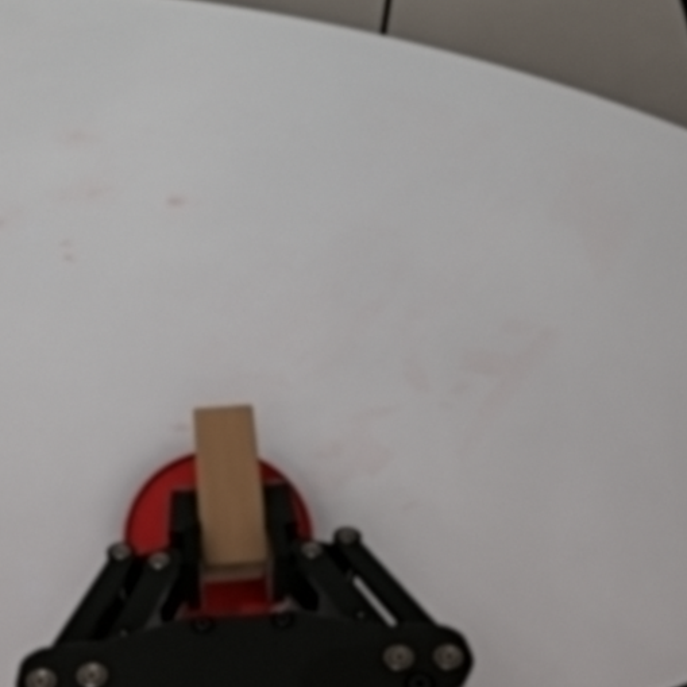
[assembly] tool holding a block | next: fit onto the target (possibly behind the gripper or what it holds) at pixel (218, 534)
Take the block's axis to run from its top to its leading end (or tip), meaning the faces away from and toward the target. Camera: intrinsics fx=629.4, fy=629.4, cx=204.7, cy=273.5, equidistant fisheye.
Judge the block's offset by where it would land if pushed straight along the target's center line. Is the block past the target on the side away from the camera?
Yes
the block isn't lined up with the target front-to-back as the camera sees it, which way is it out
back, away from the camera
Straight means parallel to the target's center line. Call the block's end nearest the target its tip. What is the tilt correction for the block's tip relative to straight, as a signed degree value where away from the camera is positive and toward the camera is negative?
-3°
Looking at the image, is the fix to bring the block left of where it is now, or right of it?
The fix is to bring it left.
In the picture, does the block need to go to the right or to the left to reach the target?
It needs to go to the left.
